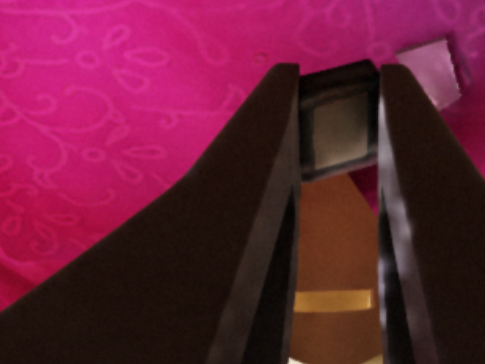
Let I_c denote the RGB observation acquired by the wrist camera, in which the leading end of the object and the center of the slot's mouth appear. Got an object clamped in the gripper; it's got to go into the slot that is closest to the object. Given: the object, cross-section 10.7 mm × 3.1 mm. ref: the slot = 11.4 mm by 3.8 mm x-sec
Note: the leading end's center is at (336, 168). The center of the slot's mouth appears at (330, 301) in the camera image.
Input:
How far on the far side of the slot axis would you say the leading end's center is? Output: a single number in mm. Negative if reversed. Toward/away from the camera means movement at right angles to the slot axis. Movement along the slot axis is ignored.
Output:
-1.8
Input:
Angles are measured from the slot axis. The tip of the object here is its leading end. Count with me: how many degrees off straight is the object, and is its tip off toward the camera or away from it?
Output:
4.2 degrees, away from the camera.
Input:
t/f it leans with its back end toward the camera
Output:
true
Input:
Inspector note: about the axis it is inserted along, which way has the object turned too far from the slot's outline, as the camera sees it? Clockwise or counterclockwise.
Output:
counterclockwise
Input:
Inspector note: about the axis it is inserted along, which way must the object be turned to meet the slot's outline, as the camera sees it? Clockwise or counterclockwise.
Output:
clockwise
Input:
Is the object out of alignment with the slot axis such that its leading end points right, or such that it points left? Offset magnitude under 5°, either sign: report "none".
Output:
none
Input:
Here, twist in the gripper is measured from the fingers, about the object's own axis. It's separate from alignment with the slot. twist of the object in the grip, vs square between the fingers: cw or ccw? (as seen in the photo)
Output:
ccw
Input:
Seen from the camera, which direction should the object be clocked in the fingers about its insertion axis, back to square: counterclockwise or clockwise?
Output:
clockwise
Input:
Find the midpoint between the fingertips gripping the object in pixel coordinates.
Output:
(340, 101)
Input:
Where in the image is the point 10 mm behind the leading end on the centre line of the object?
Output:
(335, 111)
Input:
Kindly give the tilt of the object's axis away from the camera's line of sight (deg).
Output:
43.7
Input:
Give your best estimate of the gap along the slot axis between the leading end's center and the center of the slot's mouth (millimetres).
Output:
28.6
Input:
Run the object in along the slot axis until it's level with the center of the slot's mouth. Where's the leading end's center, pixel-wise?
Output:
(333, 310)
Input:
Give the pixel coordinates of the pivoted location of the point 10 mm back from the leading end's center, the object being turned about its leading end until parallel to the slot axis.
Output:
(337, 107)
